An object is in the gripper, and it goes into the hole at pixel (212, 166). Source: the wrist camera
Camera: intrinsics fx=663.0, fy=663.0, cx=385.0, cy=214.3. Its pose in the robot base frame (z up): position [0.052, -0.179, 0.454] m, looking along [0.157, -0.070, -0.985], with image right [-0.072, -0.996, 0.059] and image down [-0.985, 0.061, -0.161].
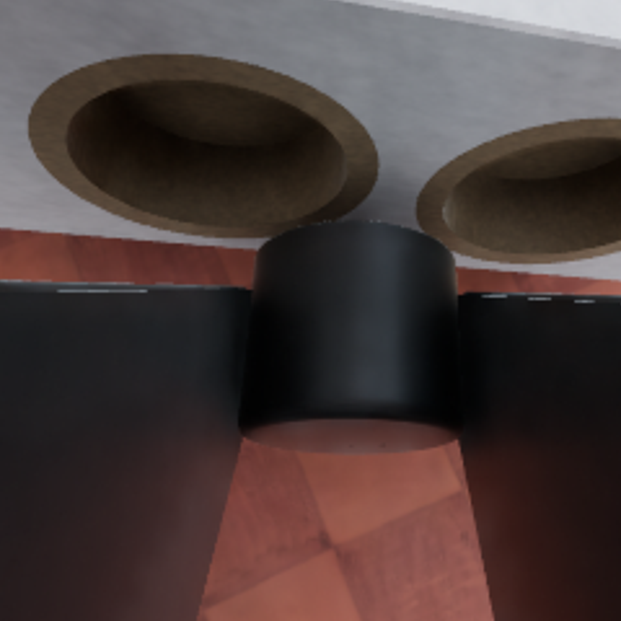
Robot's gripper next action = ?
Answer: Move the object 19.9 mm left and 12.8 mm to the near side. Then slide it straight in.

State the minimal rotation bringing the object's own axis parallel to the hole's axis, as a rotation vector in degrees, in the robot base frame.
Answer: [0, 0, 1]

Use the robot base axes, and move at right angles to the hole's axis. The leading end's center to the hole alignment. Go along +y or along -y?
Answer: +y

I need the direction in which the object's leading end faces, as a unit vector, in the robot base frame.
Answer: [0.94, -0.09, -0.32]

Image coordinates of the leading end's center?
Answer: (355, 265)

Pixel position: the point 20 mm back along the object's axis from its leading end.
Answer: (352, 406)

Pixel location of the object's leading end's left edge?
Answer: (254, 259)

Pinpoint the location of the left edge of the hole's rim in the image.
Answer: (70, 157)

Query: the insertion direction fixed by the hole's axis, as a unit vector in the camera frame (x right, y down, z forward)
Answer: [-0.02, -0.89, 0.46]

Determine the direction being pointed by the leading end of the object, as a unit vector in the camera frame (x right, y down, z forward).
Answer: [0.00, -0.88, 0.47]

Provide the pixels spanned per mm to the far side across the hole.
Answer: 4.1

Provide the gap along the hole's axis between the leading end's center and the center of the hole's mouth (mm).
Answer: 7.2 mm

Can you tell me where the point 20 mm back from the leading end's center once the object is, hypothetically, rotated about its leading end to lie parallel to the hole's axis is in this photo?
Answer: (354, 406)

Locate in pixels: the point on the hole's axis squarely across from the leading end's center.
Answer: (206, 216)

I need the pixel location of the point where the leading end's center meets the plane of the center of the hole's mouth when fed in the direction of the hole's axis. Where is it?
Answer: (355, 220)
